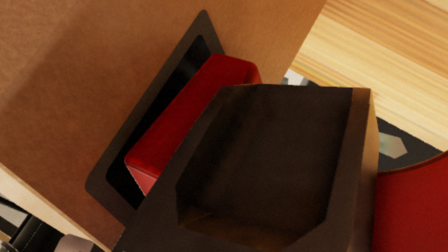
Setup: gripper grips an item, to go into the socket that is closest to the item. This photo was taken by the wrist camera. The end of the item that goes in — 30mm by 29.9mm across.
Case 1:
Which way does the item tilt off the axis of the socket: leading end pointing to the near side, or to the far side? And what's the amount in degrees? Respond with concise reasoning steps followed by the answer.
If it were straight, the item would be seen about 61° from end-on
It's seen about 55° from end-on
Its back end leans 61 - 55 = 6° to the near side, so its leading end points to the far side
=> Far side, 6°

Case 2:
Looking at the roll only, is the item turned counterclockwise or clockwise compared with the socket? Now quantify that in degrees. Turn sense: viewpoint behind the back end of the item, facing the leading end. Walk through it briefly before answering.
Across its leading end, its midline runs from [147, 204] to [231, 98]
Matched to the socket, that would run from [151, 210] to [228, 91]
So it's rolled about 9° clockwise
=> Clockwise, 9°

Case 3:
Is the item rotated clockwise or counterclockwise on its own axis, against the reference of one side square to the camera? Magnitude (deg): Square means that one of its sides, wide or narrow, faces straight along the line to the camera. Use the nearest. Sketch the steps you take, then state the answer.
Across its leading end, its midline runs from [147, 204] to [231, 98]
Square to the camera, that would run from [163, 216] to [219, 81]
So it's rolled about 26° clockwise
=> Clockwise, 26°
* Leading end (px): [191, 148]
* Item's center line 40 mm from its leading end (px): [378, 227]
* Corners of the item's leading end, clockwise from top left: [212, 48], [247, 140], [171, 243], [118, 158]
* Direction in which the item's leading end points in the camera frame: [-0.76, -0.23, 0.61]
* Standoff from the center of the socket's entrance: 2.7 mm
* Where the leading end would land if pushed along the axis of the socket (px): [181, 143]
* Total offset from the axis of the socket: 0.5 mm
